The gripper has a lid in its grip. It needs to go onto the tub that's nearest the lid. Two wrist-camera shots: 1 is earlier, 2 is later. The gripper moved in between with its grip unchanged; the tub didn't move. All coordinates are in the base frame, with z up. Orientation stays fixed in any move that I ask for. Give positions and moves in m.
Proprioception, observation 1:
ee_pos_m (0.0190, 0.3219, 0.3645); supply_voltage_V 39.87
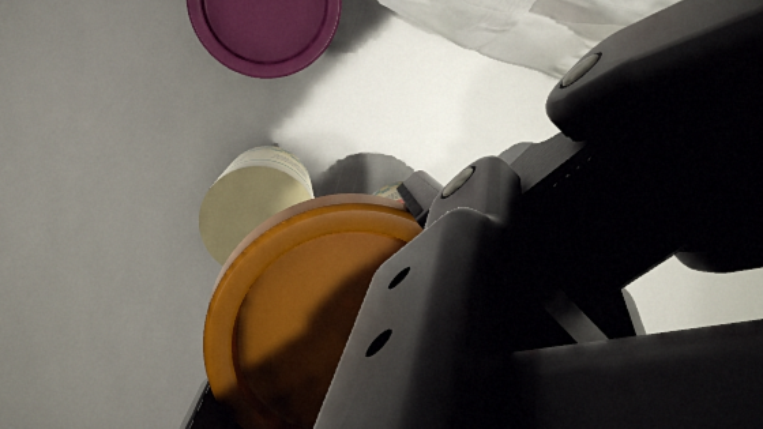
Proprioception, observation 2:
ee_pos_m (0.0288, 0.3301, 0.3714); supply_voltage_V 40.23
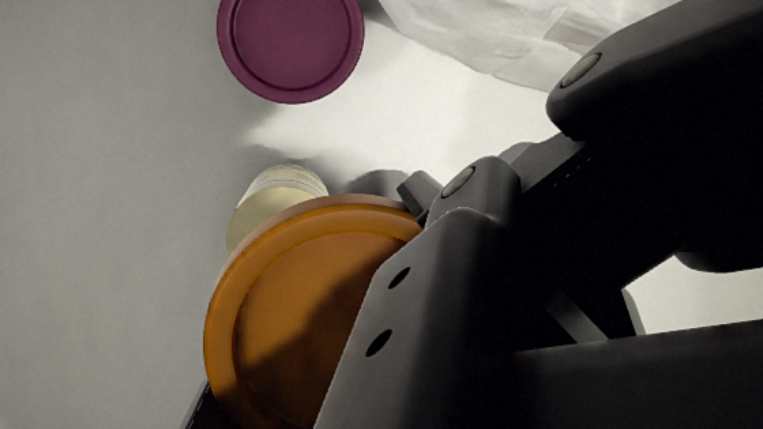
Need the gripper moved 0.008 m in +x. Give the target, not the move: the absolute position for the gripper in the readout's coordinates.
(0.0368, 0.3301, 0.3714)
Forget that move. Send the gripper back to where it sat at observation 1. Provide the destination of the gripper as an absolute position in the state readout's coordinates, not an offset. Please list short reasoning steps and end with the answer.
Now at (0.0288, 0.3301, 0.3714)
Move by (-0.0098, -0.0082, -0.0069)
x: 0.0288 - 0.0098 = 0.0190
y: 0.3301 - 0.0082 = 0.3219
z: 0.3714 - 0.0069 = 0.3645
Final answer: (0.0190, 0.3219, 0.3645)
